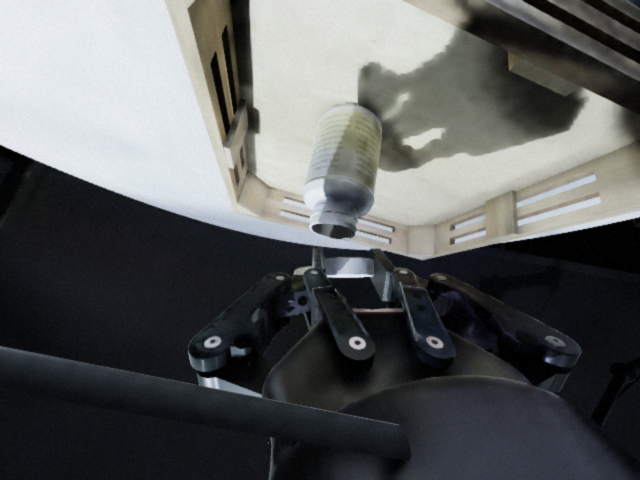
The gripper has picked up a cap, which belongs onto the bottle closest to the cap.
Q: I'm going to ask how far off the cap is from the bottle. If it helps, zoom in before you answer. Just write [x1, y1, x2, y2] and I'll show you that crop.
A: [290, 150, 440, 300]
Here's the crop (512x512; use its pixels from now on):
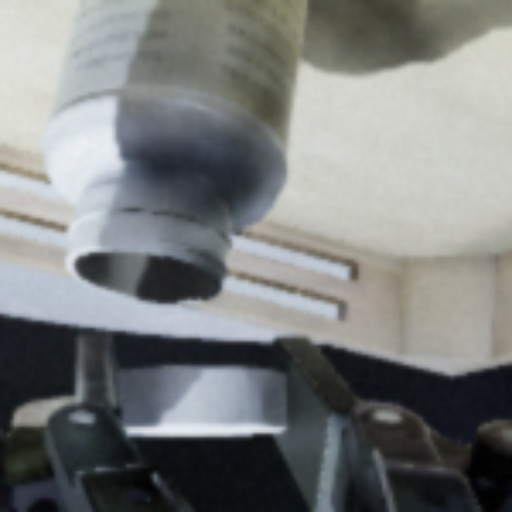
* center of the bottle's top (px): (142,278)
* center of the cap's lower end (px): (192,377)
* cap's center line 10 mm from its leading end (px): (193,424)
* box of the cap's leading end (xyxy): [99, 365, 287, 387]
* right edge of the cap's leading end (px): (286,377)
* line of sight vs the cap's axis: 83°
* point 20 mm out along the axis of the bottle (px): (127,366)
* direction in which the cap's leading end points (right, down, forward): [0.00, -0.98, 0.20]
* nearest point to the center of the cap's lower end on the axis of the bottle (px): (127,363)
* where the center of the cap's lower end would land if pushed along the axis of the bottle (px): (205,292)
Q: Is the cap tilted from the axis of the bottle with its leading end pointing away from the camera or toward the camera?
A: toward
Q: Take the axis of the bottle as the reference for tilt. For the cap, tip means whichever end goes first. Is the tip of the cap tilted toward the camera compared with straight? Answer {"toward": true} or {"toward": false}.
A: {"toward": true}
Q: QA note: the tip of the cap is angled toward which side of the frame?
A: Left
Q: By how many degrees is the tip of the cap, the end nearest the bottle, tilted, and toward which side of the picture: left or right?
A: 10° to the left
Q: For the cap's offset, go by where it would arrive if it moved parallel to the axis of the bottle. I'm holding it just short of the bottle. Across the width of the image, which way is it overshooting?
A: To the right.
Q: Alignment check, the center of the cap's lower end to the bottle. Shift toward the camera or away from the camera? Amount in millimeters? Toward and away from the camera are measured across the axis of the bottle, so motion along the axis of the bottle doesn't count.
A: Can't tell exactly from this view: somewhere between 8.0 mm toward and 3.0 mm away. I'd look again from closer, or from another side.
